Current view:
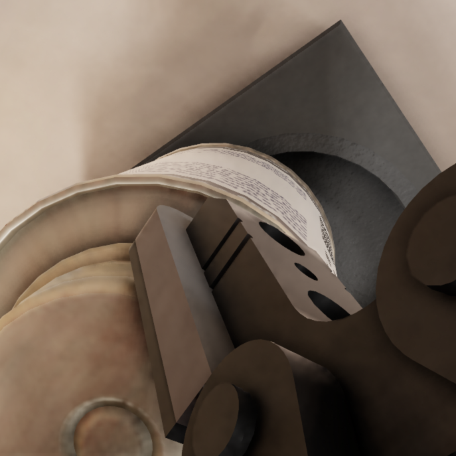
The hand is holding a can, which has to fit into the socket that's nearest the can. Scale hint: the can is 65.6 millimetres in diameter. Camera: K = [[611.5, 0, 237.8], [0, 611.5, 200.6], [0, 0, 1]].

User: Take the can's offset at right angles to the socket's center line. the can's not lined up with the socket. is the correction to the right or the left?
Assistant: to the right

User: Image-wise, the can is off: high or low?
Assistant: High

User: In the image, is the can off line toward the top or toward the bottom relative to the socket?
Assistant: Toward the top

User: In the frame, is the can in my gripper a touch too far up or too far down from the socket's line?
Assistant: up
